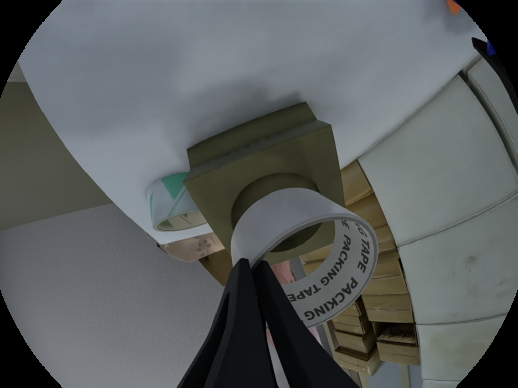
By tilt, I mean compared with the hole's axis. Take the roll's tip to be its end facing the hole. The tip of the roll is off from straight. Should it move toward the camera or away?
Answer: toward
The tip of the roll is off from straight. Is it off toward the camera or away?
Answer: away
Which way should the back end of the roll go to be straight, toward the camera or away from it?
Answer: Away from the camera, by 11°.
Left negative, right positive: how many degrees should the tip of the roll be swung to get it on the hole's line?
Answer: 10°
